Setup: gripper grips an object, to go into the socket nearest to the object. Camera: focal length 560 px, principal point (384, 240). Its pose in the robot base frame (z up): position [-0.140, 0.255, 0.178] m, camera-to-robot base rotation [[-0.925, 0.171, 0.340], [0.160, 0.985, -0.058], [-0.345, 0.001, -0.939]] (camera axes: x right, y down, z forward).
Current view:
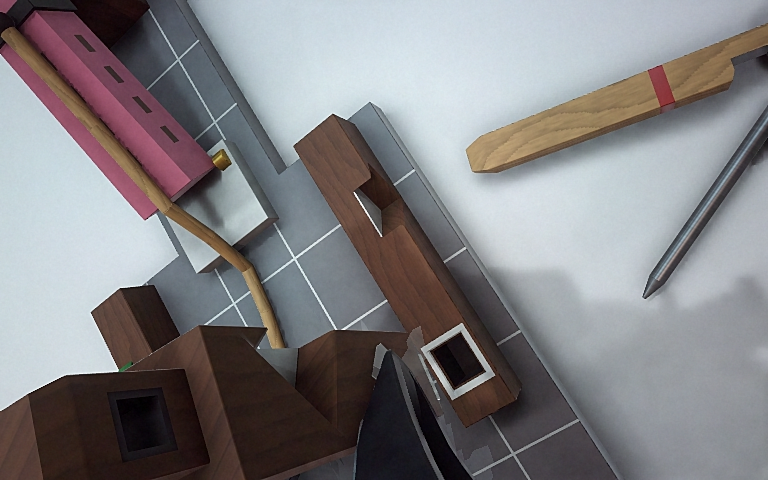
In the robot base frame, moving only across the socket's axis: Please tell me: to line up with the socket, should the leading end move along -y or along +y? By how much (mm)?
+y, 0.5 mm
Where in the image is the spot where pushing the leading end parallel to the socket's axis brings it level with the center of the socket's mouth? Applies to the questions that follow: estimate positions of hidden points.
(444, 361)
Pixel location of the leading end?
(418, 383)
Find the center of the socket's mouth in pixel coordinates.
(457, 361)
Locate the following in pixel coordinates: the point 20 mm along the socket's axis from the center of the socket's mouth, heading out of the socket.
(440, 376)
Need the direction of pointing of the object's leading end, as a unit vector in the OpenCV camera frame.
[0.42, 0.16, 0.89]
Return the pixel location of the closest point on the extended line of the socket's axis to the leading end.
(433, 383)
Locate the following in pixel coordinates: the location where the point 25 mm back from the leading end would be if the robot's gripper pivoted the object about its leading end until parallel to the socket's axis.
(385, 411)
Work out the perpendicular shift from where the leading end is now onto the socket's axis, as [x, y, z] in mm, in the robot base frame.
[-3.8, 0.5, 0.0]
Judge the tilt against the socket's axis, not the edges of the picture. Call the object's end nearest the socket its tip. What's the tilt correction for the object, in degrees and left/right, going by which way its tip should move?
5° left
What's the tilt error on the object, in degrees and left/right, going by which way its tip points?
5° right
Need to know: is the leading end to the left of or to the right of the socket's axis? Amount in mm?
left, 3.8 mm
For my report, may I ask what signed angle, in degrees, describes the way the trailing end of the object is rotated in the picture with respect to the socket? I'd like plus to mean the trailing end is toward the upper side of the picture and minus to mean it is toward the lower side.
+9°
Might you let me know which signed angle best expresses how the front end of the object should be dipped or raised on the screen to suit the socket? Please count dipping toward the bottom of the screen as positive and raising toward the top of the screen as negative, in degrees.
-9°
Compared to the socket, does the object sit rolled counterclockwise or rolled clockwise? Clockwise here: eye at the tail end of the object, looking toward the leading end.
clockwise
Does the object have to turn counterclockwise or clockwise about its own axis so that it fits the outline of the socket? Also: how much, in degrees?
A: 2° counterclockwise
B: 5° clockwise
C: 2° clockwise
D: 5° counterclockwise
D
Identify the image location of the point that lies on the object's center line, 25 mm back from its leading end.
(376, 391)
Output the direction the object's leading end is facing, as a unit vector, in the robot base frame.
[-0.06, 0.17, -0.98]
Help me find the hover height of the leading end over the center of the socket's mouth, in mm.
27.7 mm
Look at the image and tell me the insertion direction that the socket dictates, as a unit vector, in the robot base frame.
[0.00, 0.00, -1.00]
